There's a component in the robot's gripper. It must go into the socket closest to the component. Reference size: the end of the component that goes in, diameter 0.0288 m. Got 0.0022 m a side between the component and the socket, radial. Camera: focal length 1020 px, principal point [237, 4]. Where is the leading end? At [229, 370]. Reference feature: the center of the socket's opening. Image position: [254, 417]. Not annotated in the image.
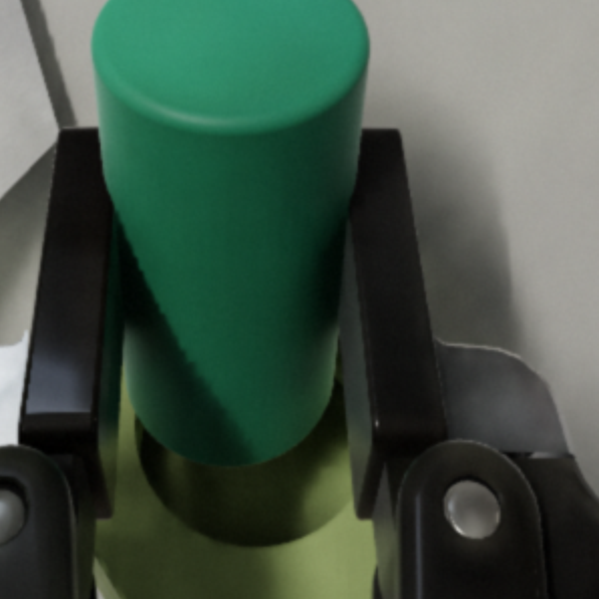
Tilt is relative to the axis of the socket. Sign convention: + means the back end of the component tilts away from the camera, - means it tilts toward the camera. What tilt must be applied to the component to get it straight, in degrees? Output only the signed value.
-7.4

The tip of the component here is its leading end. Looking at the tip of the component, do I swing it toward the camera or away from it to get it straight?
Away

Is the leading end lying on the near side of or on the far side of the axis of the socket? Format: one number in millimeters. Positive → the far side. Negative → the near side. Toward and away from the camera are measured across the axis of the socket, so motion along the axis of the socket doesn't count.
+4.6

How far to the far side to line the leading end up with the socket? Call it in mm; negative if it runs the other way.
-4.6
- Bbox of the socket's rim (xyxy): [135, 308, 374, 546]
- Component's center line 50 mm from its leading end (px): [230, 108]
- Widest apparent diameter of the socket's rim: 240 px
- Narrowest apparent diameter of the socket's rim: 237 px
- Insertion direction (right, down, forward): [0.01, 0.71, 0.71]
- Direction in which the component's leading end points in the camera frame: [-0.01, 0.79, 0.61]
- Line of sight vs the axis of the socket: 22.9°
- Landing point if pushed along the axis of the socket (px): [229, 385]
